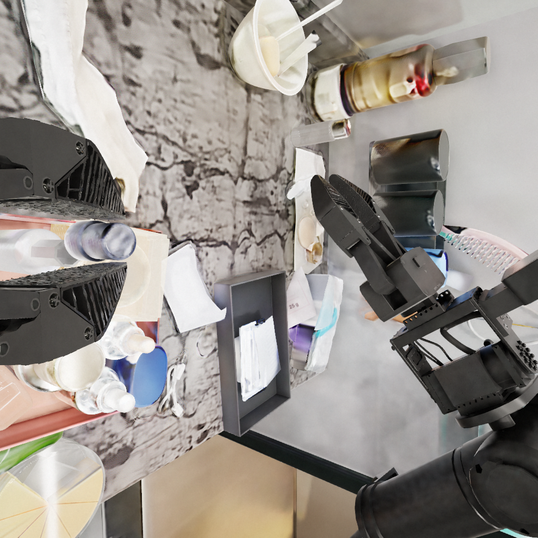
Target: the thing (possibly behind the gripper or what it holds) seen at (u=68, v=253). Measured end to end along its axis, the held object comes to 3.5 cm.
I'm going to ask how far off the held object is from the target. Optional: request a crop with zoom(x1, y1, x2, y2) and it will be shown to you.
zoom(30, 170, 160, 300)
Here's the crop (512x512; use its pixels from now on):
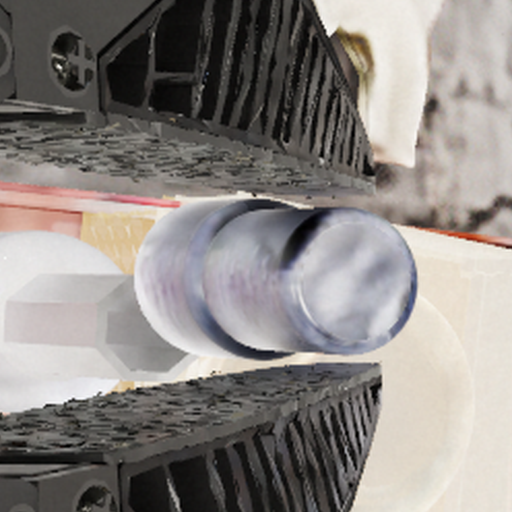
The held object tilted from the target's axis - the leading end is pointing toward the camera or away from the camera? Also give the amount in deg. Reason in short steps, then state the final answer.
Leading end at (215, 279)
30 mm back along its center line: (334, 281)
If it were straight, that would be at (339, 279)
The difference has a component of 4.7 px toward the camera
At about 7.56 px/mm, that's 4.7 / 7.56 = 0.6 mm
Its back end leans asin(0.6 / 30) = 1° that way, so its leading end points away from the camera
Answer: 1° away
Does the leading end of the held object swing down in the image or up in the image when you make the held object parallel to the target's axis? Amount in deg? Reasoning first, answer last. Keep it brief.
Leading end at (215, 279)
30 mm back along its center line: (334, 281)
If it were straight, that would be at (339, 279)
The difference has a component of 1.5 px down in the image
At about 8.21 px/mm, that's 1.5 / 8.21 = 0.2 mm
Its back end leans asin(0.2 / 30) = 0° that way
Answer: 0°
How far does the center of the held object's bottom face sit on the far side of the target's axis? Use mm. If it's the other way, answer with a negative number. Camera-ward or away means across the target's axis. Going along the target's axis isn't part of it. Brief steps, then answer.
Leading end at (215, 279), target at (151, 328)
Gap along the axis ≈ 21.7 mm
Pushed straight on, it lands at (138, 278)
Its miss has a component of 13.2 px toward the camera
Scale that way ≈ 7.14 px/mm
Offset = 13.2 / 7.14 = 1.8 mm
Answer: -1.8
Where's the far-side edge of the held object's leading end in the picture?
(290, 282)
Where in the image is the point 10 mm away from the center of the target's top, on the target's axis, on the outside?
(186, 330)
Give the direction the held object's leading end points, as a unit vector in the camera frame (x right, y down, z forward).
[-0.79, -0.05, 0.61]
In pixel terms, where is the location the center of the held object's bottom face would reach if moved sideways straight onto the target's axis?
(228, 332)
